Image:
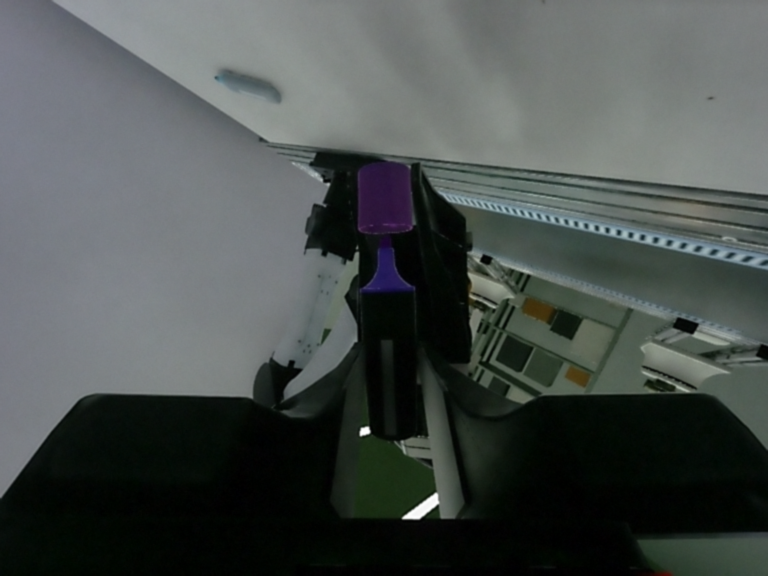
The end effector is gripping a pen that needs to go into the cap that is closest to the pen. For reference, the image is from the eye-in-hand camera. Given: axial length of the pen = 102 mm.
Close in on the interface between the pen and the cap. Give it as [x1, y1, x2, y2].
[330, 190, 430, 290]
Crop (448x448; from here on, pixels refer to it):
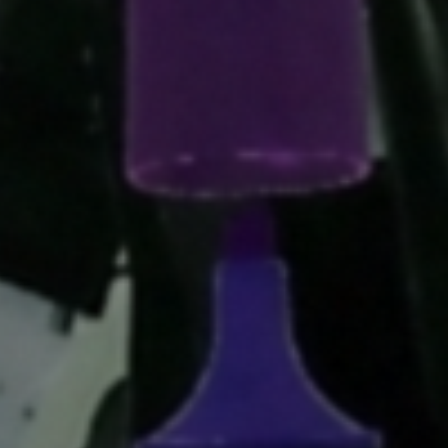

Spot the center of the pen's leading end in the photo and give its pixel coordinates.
(248, 204)

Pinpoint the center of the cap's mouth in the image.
(248, 174)

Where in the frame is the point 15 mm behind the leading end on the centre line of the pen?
(253, 339)

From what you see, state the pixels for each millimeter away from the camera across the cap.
2.4

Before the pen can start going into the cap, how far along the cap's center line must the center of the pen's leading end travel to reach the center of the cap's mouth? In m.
0.0033 m

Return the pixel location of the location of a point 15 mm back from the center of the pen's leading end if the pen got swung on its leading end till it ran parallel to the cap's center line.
(251, 337)

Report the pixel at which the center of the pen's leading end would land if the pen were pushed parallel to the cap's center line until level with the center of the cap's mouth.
(248, 175)
